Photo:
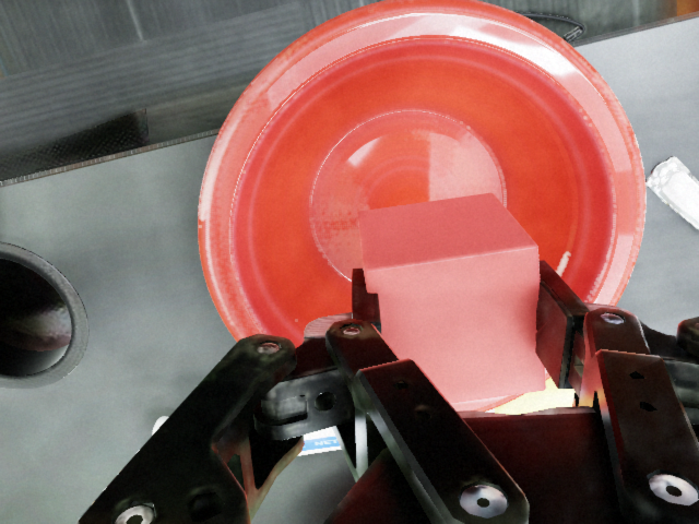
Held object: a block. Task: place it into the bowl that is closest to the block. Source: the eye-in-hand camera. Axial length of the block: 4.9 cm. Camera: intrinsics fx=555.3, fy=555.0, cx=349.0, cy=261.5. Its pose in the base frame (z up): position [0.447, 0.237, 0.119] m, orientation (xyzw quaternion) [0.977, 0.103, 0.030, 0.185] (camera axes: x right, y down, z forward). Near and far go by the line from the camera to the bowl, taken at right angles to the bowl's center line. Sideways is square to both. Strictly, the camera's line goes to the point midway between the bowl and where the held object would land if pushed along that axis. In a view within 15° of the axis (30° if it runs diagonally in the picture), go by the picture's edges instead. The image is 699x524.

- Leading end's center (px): (432, 262)
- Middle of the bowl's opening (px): (422, 245)
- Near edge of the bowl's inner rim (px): (344, 61)
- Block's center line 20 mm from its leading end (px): (442, 286)
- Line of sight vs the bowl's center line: 22°
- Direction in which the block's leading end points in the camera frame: [-0.01, -0.38, 0.93]
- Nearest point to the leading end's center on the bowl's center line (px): (431, 265)
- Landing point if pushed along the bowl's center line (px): (424, 243)
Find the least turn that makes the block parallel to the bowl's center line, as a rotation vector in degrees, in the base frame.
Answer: [-1, 0, 0]
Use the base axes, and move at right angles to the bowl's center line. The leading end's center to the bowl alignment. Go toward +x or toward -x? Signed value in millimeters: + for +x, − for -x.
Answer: -0.3
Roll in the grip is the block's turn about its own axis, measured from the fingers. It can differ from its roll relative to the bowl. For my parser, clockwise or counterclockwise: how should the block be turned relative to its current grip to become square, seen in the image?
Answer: clockwise
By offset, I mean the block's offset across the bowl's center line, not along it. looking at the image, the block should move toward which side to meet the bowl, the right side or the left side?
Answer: the left side
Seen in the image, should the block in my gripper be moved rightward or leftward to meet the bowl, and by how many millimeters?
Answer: Leftward, 0.9 mm
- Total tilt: 1°
